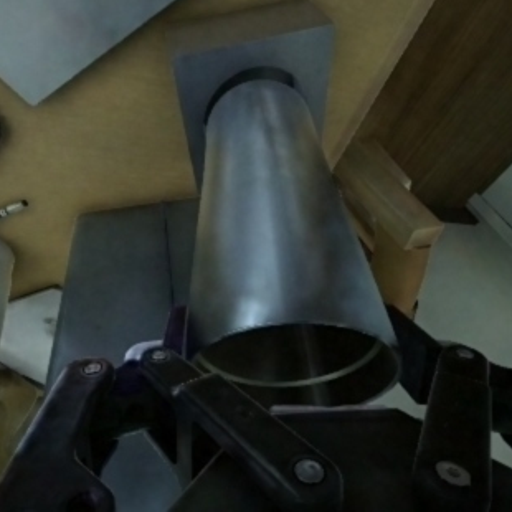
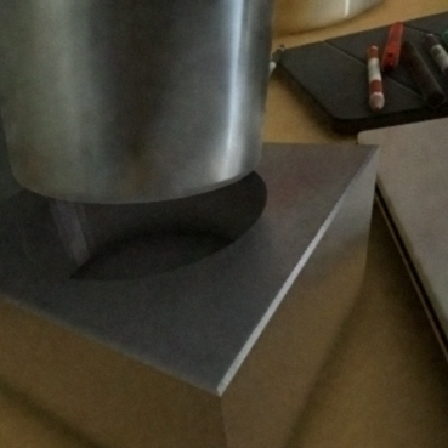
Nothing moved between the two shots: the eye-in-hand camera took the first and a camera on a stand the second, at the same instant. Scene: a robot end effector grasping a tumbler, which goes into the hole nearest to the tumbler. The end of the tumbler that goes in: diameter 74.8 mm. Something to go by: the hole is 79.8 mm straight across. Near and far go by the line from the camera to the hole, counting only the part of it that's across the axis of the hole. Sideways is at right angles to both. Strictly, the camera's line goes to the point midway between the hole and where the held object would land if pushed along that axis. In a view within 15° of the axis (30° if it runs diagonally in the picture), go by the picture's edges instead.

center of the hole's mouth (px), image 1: (255, 120)
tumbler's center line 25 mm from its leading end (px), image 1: (260, 148)
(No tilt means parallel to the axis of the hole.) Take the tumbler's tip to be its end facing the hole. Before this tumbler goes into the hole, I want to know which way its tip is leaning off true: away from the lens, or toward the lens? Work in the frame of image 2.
Toward the lens
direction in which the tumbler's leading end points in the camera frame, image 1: [0.03, -0.71, 0.70]
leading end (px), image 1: (258, 130)
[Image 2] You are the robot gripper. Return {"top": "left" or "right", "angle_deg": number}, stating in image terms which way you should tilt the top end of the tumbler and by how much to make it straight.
{"top": "left", "angle_deg": 10}
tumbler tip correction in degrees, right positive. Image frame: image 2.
10
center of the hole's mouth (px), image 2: (137, 205)
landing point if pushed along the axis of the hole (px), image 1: (253, 120)
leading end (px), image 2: (133, 162)
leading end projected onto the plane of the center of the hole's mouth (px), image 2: (142, 202)
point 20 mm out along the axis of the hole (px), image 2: (124, 147)
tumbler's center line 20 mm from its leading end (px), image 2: (130, 94)
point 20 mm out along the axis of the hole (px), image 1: (262, 134)
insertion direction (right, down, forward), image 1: [-0.15, -0.74, 0.66]
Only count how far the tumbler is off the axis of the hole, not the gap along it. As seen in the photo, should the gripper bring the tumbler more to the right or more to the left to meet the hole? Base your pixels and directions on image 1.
It should bring it more to the right.
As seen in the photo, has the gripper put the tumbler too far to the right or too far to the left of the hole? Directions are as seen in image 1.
It has put it too far to the left.
